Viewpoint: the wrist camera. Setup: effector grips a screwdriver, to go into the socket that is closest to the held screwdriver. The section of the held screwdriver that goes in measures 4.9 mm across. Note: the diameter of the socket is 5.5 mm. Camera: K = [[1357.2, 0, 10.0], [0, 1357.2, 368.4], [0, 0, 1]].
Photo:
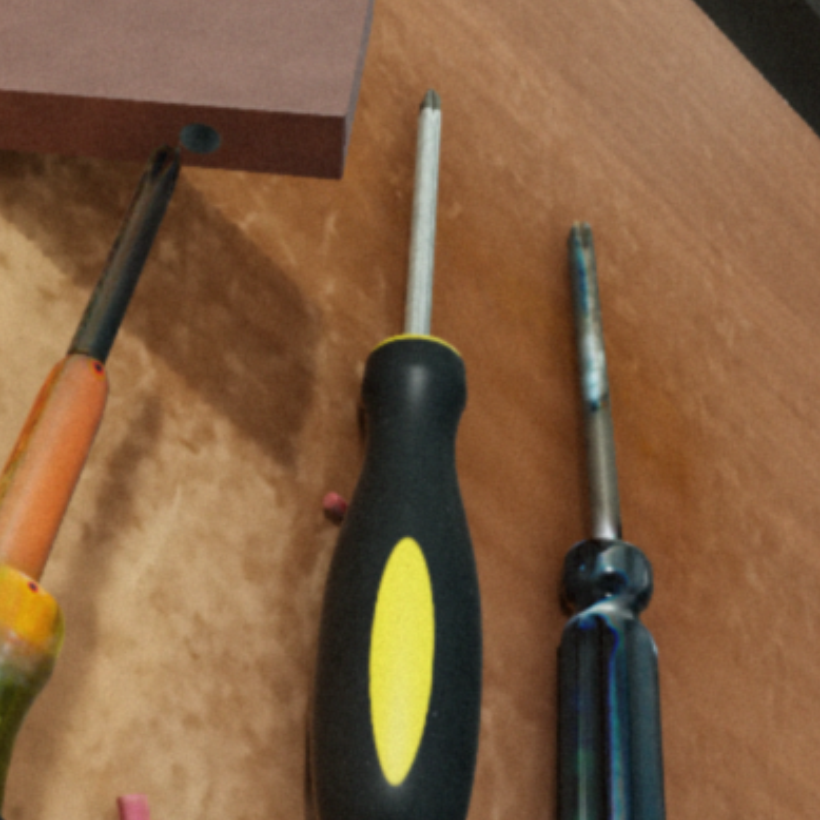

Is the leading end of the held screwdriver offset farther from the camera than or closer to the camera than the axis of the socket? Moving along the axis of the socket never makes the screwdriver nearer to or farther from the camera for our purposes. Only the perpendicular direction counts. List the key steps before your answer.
Leading end at (171, 150), socket at (200, 138)
Gap along the axis ≈ 6.3 mm
Pushed straight in, it lands at (181, 117)
Its miss has a component of 16.0 px closer to the camera
Scale that way ≈ 5.27 px/mm
Offset = 16.0 / 5.27 = 3.0 mm
=> closer
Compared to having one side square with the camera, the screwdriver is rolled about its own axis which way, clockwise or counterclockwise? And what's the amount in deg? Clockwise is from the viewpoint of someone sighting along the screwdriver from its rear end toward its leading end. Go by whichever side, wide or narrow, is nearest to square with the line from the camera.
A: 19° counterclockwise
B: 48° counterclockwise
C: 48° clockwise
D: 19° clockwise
A
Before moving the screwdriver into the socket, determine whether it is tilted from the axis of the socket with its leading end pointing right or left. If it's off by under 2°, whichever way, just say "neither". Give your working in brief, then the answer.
Leading end at (171, 150)
50 mm back along its center line: (44, 451)
If it were straight, that would be at (80, 462)
The difference has a component of 37.5 px left
At about 8.84 px/mm, that's 37.5 / 8.84 = 4.2 mm
Its rear end leans asin(4.2 / 50) = 5° that way, so its leading end points right
=> right
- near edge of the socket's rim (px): (204, 125)
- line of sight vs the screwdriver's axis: 47°
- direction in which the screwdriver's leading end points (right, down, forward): [0.35, -0.77, 0.53]
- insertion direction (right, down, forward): [0.27, -0.79, 0.54]
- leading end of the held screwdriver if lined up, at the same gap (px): (190, 171)
